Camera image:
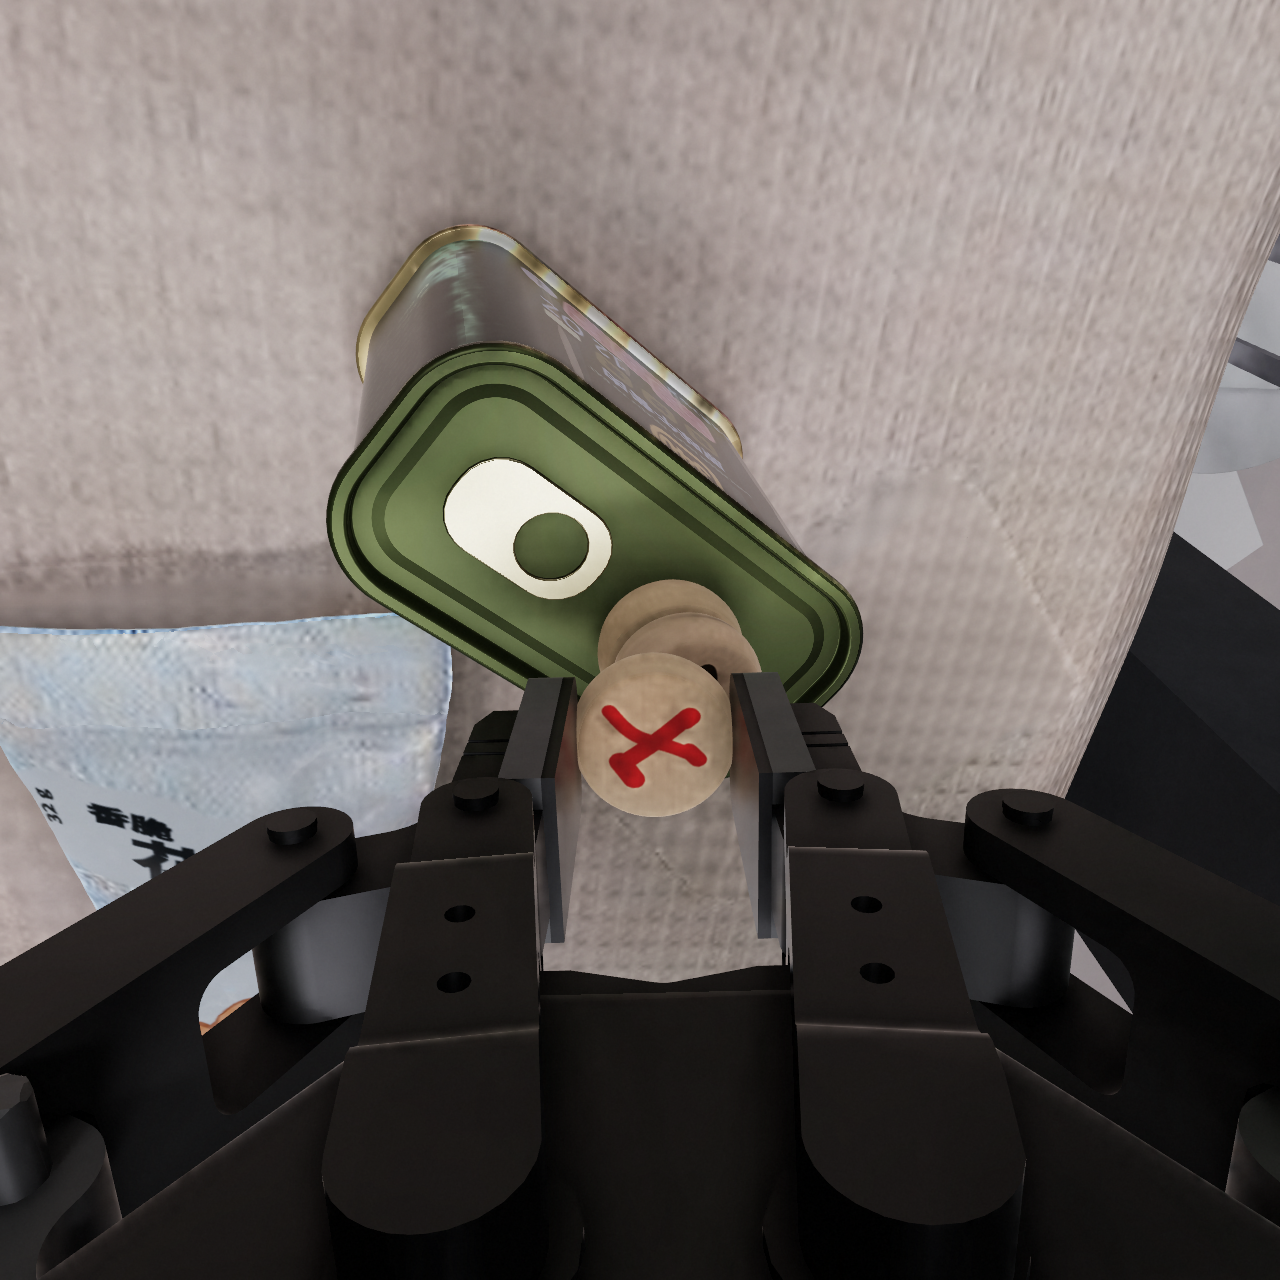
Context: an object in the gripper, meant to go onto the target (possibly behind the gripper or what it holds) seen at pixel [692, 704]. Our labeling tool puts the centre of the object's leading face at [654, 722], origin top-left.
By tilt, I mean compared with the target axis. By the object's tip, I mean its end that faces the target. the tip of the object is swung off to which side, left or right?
right

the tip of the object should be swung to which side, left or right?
left

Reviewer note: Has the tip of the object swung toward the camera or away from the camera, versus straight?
The tip has swung 16.9° away from the camera.

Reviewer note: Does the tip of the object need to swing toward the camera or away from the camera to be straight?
The tip needs to swing 16.9° toward the camera.

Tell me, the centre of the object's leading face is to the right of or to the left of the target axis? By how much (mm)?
left, 7 mm

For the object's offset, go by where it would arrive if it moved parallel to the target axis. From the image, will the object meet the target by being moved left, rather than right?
No
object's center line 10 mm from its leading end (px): [654, 747]
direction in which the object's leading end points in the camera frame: [0.00, -0.29, 0.96]
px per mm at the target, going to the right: 6.3
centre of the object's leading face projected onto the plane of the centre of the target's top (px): [650, 709]
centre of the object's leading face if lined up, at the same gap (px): [697, 717]
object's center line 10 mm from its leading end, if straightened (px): [666, 761]
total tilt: 17.7°
